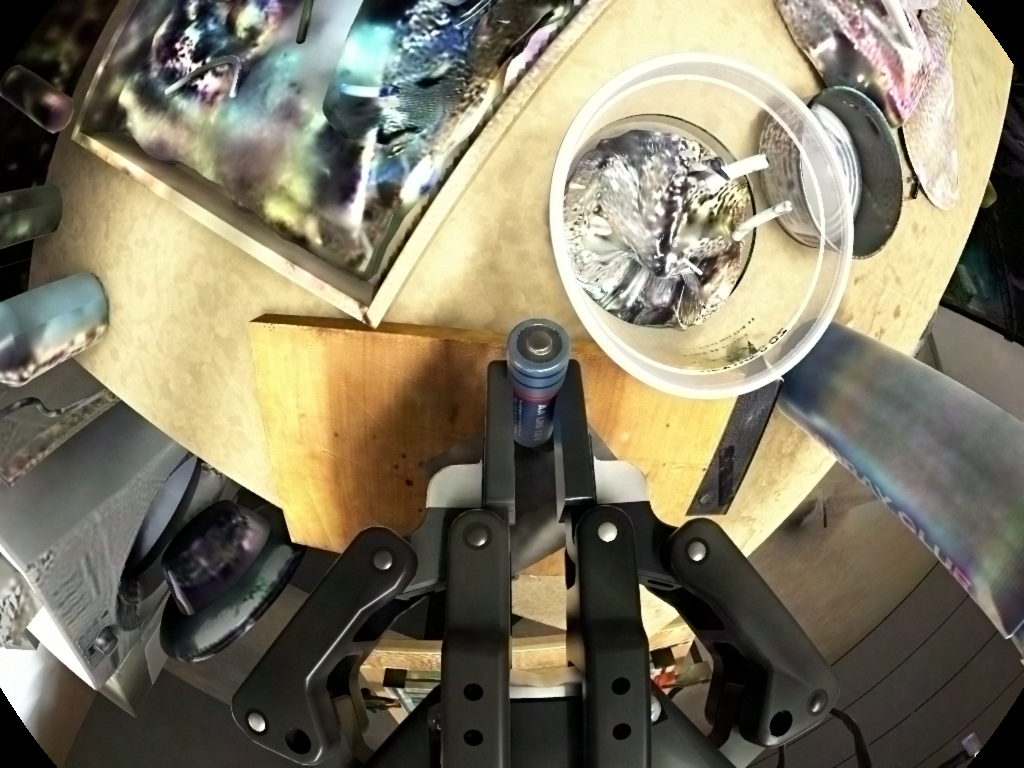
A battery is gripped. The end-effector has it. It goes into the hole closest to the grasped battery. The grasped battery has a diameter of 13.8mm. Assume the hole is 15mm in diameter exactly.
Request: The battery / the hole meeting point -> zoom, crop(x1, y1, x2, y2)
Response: crop(420, 310, 630, 520)
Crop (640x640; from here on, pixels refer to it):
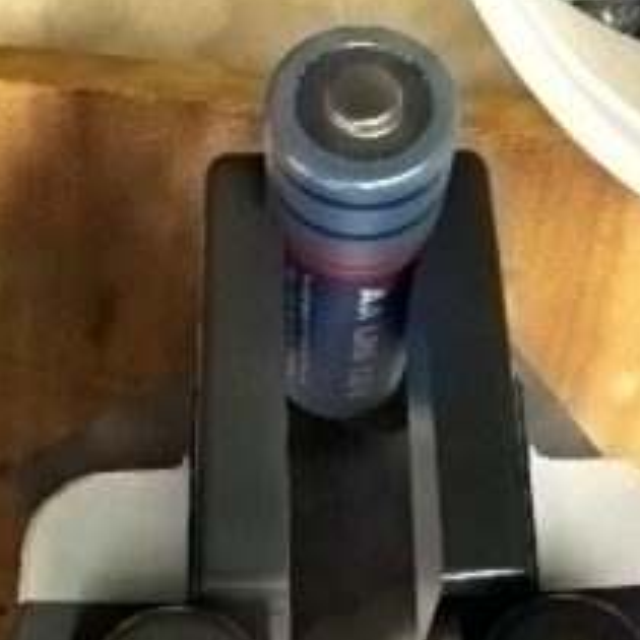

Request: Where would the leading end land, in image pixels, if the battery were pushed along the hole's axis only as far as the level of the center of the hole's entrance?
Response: [342, 369]

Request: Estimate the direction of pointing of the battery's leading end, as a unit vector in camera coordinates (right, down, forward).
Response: [0.01, 0.46, 0.89]

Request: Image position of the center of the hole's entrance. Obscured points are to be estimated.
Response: [384, 371]

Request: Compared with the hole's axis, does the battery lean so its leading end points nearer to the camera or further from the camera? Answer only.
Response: Further

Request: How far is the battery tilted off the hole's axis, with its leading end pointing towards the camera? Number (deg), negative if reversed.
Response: -15

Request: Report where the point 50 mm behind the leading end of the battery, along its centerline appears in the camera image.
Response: [363, 94]

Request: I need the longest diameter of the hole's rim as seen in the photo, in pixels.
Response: 142 px

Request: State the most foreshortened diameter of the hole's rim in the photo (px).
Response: 118 px

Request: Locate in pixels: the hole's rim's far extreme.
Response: [367, 316]

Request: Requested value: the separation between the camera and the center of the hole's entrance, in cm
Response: 13.2 cm

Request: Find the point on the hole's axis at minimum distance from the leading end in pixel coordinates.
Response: [380, 359]

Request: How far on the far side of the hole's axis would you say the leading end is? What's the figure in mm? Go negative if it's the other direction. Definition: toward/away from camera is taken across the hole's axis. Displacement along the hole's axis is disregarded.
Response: 2

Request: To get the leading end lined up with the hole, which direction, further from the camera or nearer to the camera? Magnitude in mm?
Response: Nearer, 2 mm

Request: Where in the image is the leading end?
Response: [338, 357]

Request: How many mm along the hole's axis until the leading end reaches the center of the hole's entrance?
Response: 2 mm

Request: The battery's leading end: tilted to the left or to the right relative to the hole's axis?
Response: Left

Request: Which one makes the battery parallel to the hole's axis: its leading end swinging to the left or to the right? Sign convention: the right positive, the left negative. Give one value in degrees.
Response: 9

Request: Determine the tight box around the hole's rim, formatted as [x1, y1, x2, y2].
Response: [314, 313, 454, 433]

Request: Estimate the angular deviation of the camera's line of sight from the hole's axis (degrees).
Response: 33 degrees
